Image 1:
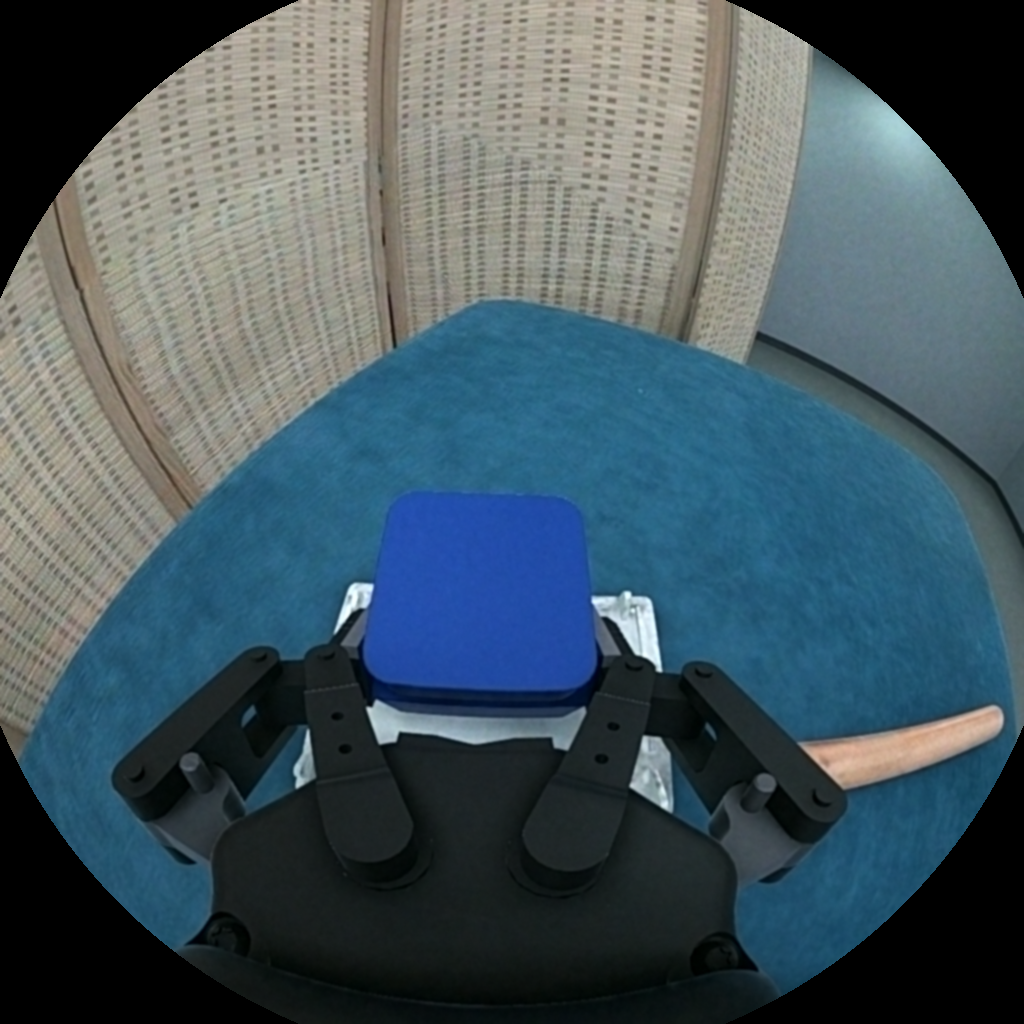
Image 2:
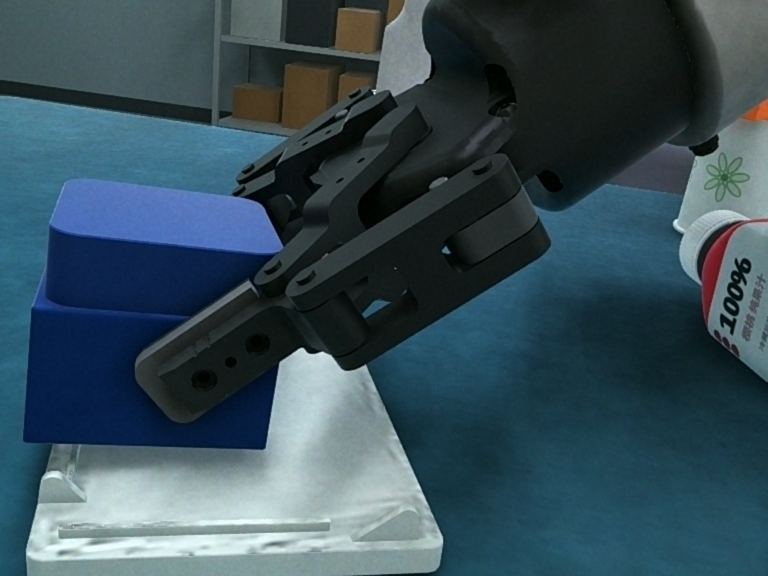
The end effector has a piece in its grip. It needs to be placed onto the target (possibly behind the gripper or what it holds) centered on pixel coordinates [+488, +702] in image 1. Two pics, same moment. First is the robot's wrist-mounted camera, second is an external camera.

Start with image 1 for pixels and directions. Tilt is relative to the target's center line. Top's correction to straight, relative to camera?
5° away from the camera.

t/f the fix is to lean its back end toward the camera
false

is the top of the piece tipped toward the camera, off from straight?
yes

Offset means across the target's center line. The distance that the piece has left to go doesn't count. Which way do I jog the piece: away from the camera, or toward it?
toward

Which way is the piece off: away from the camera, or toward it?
away

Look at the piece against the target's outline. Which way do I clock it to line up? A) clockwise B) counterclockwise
A

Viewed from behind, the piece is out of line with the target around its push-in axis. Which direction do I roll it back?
Clockwise

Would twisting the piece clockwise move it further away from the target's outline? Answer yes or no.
No
